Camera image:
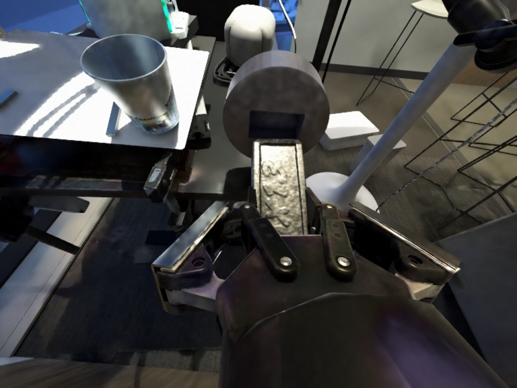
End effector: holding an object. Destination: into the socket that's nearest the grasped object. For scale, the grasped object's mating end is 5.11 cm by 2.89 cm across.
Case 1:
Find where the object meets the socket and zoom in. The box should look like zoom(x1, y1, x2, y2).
zoom(140, 80, 360, 300)
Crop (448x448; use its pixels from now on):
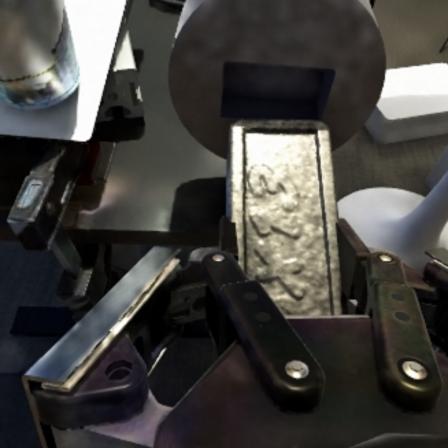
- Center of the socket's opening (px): (274, 95)
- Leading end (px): (275, 132)
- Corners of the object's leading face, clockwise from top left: (235, 115), (323, 117), (309, 147), (233, 145)
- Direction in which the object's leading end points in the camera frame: [-0.01, -0.95, 0.30]
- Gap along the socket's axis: 8.0 mm
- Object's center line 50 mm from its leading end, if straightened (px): (277, 207)
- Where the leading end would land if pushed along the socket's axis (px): (275, 122)
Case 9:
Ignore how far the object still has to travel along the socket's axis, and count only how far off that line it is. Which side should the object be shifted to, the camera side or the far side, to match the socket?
The camera side, 17.3 mm.
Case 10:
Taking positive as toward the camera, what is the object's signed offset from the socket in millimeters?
-17.3 mm
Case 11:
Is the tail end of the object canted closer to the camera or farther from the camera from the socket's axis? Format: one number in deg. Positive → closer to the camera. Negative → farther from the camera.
-16
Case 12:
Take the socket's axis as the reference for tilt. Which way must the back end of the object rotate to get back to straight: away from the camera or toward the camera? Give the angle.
Toward the camera, 16°
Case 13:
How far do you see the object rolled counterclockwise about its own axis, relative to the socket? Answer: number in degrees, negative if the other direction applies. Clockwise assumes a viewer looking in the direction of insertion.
0
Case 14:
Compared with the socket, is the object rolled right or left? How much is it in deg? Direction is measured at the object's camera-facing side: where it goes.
0°
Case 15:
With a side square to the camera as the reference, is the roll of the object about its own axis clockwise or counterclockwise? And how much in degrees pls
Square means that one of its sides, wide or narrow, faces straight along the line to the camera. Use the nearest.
Clockwise, 10°
